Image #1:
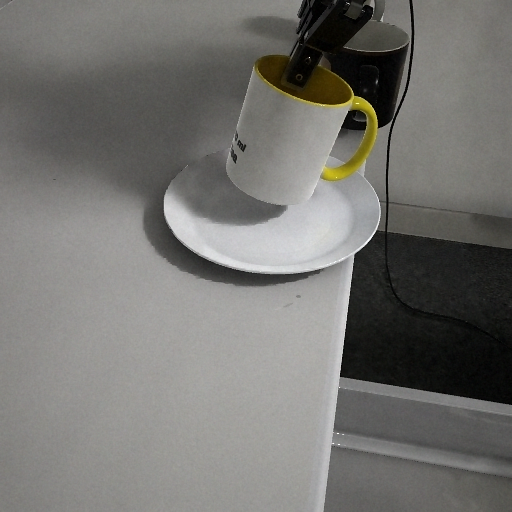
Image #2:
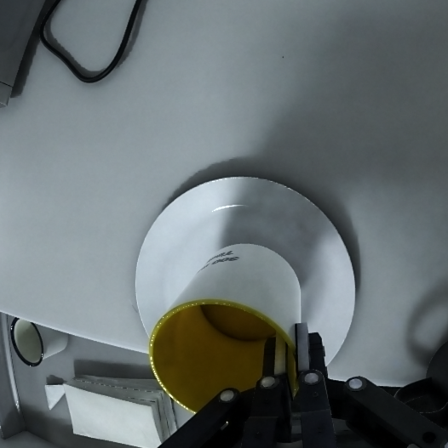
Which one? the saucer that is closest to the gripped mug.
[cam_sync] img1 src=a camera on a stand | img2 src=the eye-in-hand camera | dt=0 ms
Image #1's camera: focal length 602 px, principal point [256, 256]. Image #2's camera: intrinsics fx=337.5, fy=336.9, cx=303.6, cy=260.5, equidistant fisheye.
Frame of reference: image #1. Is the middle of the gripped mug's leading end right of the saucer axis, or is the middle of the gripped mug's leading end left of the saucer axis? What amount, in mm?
Left, 3.4 mm

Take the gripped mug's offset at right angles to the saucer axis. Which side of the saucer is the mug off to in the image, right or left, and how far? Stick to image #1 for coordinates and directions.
Left, 3.4 mm

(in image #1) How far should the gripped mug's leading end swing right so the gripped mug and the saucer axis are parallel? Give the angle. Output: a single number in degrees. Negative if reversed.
15

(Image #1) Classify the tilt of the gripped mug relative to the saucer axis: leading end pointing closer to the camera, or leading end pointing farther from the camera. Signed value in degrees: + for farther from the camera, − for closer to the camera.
-2

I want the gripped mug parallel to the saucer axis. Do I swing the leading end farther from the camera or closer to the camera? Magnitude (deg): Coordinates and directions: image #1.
Farther, 2 degrees

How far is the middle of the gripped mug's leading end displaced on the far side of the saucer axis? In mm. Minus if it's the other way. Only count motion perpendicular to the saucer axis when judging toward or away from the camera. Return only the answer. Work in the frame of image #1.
11.7

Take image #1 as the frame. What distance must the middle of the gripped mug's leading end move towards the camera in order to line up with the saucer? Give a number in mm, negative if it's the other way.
11.7

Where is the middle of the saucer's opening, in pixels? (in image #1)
[272, 199]

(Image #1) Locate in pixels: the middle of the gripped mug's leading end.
[269, 178]

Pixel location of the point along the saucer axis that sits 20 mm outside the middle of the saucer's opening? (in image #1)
[273, 180]

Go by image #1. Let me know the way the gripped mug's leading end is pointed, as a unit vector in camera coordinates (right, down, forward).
[-0.28, 0.74, 0.61]

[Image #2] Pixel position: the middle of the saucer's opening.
[237, 294]

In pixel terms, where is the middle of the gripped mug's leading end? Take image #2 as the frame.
[248, 293]

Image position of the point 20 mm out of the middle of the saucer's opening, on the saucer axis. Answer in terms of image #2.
[231, 299]

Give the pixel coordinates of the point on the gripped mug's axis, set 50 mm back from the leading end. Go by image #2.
[236, 326]

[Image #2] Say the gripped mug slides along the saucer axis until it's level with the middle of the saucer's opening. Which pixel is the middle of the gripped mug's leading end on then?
[251, 290]

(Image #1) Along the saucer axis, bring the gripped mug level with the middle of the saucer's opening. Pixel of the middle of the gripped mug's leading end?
[268, 191]
